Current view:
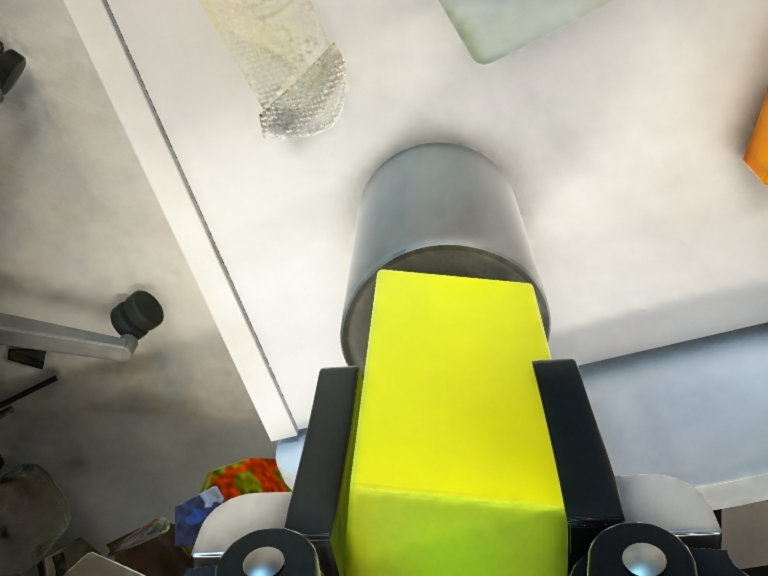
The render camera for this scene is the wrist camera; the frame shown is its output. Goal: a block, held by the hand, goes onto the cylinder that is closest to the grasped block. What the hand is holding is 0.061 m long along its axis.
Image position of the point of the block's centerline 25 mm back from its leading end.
(449, 416)
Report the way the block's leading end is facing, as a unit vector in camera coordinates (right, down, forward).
[0.05, -0.46, 0.89]
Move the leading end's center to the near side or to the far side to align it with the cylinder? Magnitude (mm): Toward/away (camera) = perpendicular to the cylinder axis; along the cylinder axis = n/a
far side, 3.6 mm
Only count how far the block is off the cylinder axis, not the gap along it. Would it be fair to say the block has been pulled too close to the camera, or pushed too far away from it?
pulled
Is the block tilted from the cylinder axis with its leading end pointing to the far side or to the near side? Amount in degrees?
far side, 1°
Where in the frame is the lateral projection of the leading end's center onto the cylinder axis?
(446, 355)
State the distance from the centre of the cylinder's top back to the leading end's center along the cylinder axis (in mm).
7.6 mm
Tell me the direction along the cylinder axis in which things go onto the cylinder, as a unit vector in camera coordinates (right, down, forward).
[0.03, -0.48, 0.88]
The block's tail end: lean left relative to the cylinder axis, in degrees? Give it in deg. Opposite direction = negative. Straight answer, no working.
1
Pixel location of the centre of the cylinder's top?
(445, 335)
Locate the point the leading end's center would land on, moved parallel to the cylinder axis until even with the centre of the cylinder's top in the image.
(445, 320)
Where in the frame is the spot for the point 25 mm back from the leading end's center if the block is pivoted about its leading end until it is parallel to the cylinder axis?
(452, 419)
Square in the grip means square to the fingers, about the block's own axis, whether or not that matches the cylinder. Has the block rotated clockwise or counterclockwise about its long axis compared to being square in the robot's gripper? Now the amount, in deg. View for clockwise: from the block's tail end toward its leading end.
clockwise, 10°
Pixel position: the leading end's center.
(446, 340)
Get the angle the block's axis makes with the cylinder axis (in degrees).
2°
